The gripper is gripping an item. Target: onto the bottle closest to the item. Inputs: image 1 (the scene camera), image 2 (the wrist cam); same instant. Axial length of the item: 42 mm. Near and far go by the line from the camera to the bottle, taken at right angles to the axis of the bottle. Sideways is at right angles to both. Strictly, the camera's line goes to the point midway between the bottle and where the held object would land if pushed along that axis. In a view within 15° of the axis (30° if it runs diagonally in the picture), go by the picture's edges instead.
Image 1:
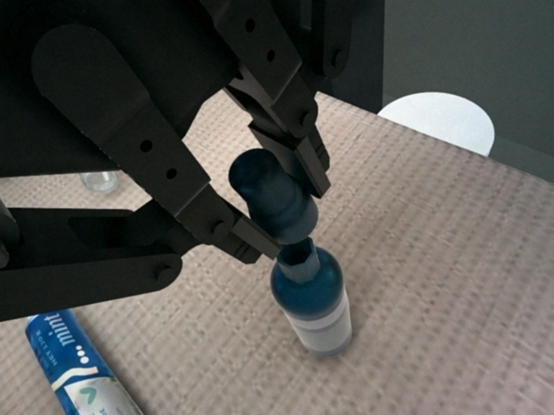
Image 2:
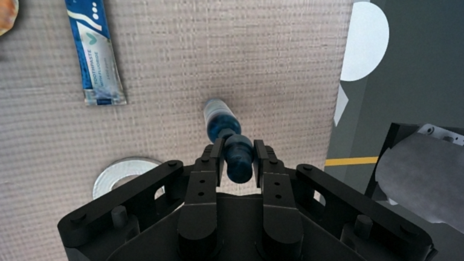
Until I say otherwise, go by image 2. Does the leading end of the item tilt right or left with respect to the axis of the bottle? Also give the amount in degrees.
right, 11°
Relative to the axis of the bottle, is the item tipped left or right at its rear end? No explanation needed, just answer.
left
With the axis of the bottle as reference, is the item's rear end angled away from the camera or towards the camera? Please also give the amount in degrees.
towards, 5°
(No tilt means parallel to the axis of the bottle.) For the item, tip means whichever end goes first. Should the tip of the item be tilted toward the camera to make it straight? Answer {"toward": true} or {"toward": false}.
{"toward": true}
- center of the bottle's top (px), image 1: (294, 249)
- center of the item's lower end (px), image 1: (290, 218)
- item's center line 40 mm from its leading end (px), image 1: (250, 173)
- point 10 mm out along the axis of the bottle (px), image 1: (290, 239)
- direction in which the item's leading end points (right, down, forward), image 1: [0.36, 0.39, 0.84]
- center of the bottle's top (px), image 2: (229, 142)
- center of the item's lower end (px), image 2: (238, 147)
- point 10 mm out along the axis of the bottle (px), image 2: (231, 147)
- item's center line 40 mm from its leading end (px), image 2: (238, 171)
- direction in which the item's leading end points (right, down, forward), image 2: [0.04, -0.32, 0.95]
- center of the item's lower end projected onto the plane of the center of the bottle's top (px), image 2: (234, 139)
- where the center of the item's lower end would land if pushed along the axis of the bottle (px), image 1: (297, 238)
